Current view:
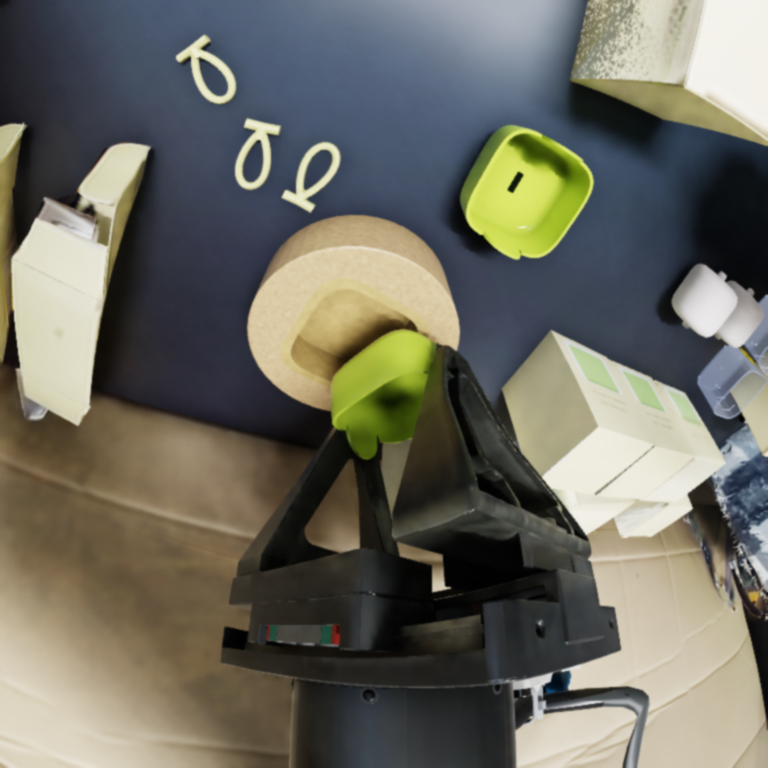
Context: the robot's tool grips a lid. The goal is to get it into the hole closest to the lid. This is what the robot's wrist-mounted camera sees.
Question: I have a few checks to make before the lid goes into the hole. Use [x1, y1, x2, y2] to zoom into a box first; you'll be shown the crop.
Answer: [230, 200, 540, 510]
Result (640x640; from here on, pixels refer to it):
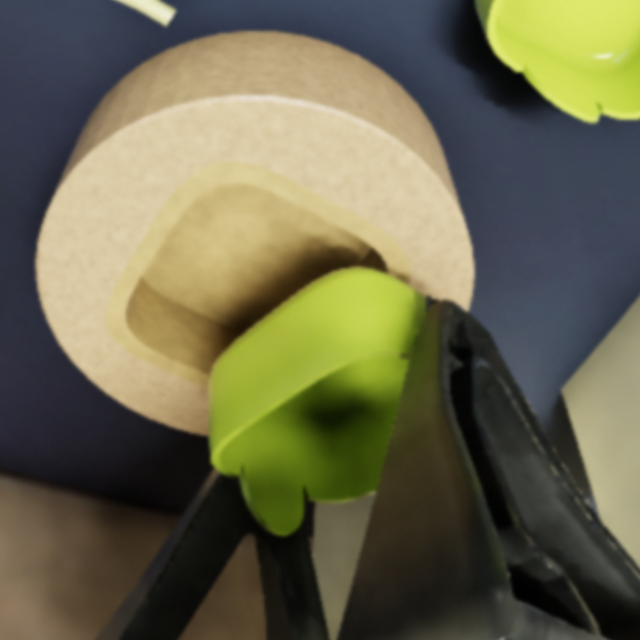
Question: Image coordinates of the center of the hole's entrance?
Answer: (253, 299)
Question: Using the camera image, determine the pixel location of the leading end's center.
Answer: (337, 342)
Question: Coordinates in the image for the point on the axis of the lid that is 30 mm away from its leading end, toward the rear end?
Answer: (366, 482)
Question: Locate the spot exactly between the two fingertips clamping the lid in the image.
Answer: (349, 395)
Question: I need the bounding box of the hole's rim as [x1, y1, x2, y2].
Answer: [125, 182, 387, 393]
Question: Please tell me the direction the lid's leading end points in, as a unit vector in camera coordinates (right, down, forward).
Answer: [-0.15, -0.82, 0.55]
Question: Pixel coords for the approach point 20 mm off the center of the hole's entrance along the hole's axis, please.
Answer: (250, 369)
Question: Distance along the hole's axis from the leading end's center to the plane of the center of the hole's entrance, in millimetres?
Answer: 11.4 mm
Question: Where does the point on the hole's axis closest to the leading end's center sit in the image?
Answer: (251, 337)
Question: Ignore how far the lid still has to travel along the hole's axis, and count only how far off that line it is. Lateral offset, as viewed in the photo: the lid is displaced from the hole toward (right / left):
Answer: Right
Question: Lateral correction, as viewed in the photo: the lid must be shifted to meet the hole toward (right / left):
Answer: Left
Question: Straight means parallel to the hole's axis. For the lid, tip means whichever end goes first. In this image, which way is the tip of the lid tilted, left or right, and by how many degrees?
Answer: Left, 7 degrees
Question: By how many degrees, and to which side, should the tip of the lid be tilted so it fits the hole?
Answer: 7° to the right
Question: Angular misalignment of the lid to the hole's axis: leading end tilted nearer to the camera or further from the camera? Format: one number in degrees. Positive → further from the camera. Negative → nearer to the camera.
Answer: -11
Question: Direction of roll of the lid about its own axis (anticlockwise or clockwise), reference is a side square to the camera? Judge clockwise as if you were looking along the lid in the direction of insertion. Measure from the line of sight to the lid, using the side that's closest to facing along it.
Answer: Anticlockwise
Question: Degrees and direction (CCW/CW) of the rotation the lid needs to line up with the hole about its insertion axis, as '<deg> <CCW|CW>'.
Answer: 11 CCW
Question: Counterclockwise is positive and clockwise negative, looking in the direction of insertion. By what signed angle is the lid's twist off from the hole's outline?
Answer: -11°
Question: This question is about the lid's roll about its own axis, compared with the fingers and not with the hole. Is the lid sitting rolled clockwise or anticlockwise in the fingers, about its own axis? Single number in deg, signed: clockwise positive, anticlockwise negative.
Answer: 2
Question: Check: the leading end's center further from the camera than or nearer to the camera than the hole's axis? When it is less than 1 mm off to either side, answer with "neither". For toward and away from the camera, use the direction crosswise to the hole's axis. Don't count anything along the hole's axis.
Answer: Further
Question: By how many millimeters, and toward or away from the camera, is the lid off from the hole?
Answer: 1.7 mm away from the camera.
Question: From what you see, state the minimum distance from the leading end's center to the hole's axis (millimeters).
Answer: 16.5 mm
